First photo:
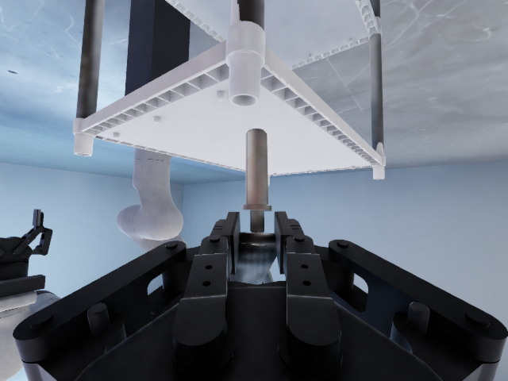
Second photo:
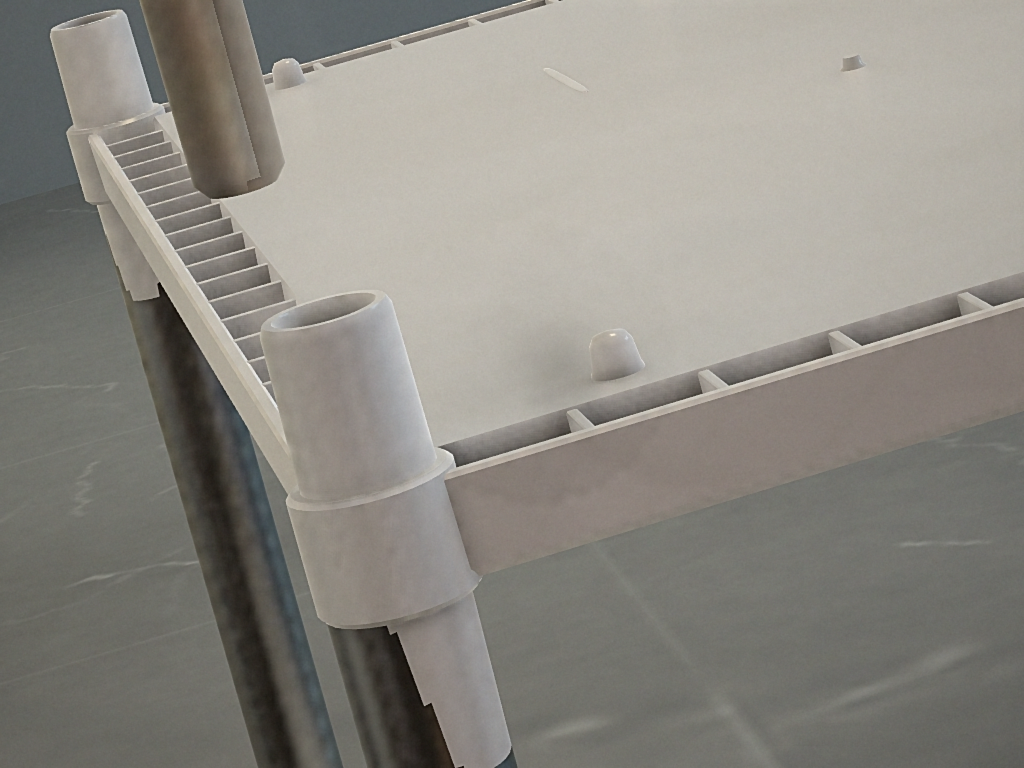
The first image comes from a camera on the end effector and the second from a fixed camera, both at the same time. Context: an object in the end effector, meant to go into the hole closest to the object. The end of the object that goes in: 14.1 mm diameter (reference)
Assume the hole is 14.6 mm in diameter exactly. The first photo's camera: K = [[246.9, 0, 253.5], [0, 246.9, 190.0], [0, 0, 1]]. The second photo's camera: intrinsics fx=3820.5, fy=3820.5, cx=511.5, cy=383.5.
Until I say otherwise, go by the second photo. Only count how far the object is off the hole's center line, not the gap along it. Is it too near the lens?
No
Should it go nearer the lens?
Yes
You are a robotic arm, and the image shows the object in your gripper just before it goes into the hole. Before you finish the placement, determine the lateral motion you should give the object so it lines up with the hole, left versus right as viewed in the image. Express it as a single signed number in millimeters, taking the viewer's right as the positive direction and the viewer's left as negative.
+6.7 mm
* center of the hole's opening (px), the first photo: (244, 100)
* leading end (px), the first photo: (256, 130)
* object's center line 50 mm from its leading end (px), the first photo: (254, 208)
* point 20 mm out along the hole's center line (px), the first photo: (243, 130)
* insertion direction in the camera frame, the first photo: [0.02, -1.00, 0.09]
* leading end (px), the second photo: (242, 189)
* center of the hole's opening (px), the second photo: (323, 310)
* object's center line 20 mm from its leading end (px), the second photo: (208, 57)
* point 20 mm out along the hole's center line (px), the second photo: (287, 180)
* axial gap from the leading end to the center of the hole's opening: 19.6 mm
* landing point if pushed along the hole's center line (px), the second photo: (277, 316)
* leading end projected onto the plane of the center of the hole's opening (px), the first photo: (256, 101)
